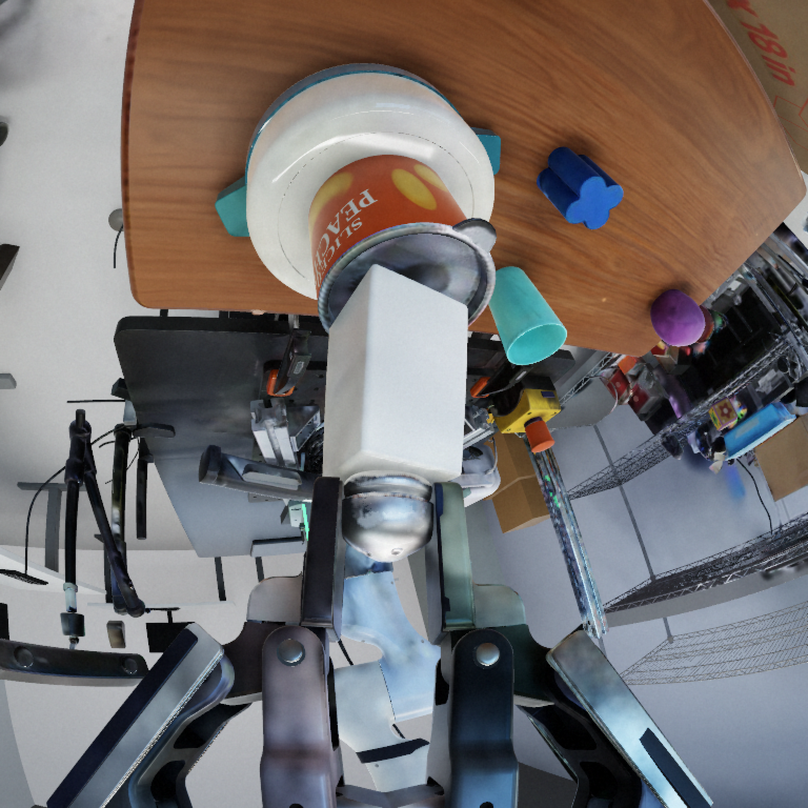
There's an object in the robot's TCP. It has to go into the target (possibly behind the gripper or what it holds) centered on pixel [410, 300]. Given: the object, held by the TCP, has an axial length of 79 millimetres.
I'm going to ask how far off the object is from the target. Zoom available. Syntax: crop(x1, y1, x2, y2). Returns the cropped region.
crop(150, 130, 640, 620)
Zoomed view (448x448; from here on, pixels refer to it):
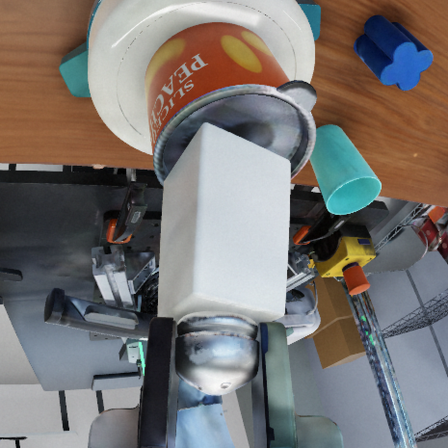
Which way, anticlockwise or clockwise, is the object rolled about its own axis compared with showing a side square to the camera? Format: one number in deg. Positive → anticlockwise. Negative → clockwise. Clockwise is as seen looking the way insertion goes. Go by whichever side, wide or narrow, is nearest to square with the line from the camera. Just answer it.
-28
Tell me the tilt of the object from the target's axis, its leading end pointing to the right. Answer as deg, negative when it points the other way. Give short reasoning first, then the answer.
Leading end at [225, 169]
50 mm back along its center line: [219, 295]
If it were straight, that would be at [261, 292]
The difference has a component of 40.1 px to the left
At about 3.36 px/mm, that's 40.1 / 3.36 = 11.9 mm
Its back end leans asin(11.9 / 50) = 14° that way, so its leading end points to the right
Final answer: 14
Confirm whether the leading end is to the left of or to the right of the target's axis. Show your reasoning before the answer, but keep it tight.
Leading end at [225, 169], target at [237, 155]
Gap along the axis ≈ 6.4 mm
Pushed straight in, it lands at [221, 157]
Its miss has a component of 16.3 px to the left
Scale that way ≈ 2.61 px/mm
Offset = 16.3 / 2.61 = 6.2 mm
Final answer: Left
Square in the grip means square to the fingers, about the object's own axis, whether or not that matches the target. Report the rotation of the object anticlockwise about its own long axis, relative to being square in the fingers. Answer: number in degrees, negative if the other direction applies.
-25
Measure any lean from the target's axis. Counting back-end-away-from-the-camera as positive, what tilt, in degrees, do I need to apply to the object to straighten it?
5 degrees
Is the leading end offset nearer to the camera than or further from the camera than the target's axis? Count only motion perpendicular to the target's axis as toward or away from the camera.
Nearer
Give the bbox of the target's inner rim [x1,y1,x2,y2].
[162, 95, 308, 202]
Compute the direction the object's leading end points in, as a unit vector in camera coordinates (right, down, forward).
[0.02, -0.86, 0.51]
